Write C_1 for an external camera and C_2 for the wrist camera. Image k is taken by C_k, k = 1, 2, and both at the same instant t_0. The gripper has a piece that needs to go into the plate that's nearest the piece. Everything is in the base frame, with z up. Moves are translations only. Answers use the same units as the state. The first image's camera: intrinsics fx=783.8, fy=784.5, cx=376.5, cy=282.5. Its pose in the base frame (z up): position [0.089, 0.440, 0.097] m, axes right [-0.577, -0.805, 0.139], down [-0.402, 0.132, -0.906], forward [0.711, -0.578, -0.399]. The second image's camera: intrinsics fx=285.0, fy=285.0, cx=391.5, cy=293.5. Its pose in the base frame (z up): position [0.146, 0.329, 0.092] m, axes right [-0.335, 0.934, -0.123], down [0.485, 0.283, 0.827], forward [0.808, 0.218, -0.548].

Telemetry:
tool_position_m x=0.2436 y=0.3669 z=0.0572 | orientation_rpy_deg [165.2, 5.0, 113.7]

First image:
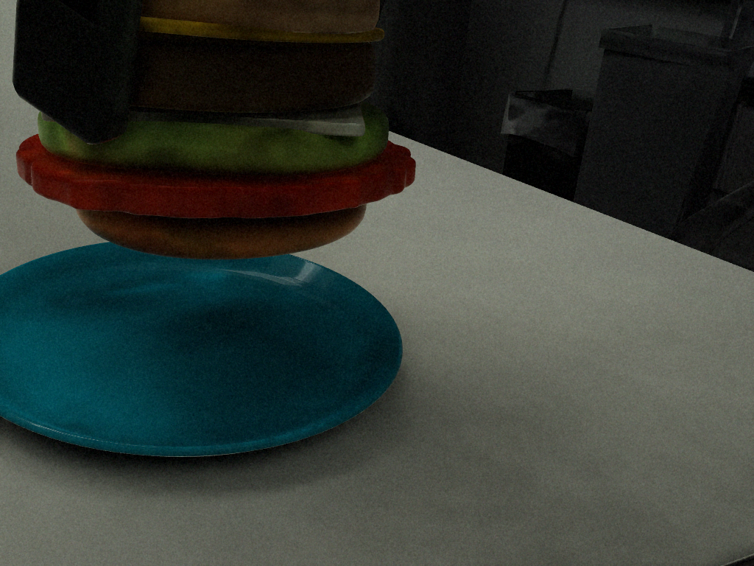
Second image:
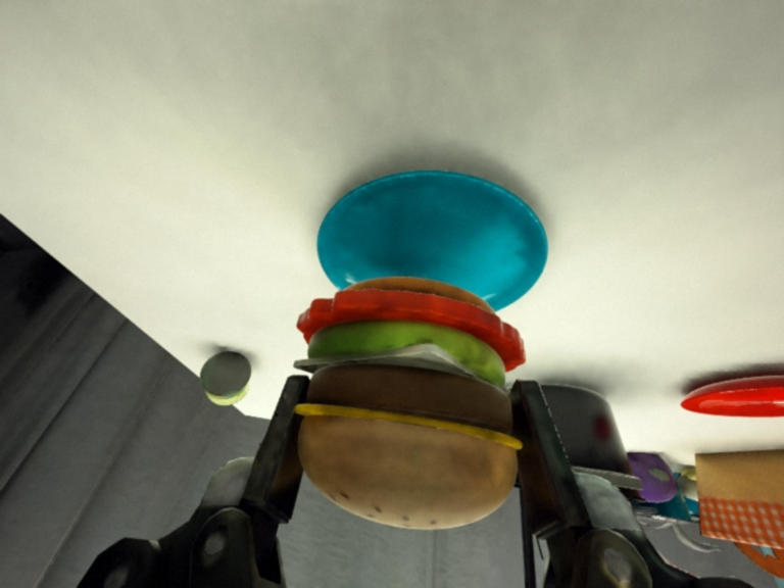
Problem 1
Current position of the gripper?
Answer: x=0.2436 y=0.3669 z=0.0572
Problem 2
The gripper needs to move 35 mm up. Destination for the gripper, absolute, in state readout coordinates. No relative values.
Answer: x=0.2436 y=0.3669 z=0.0922
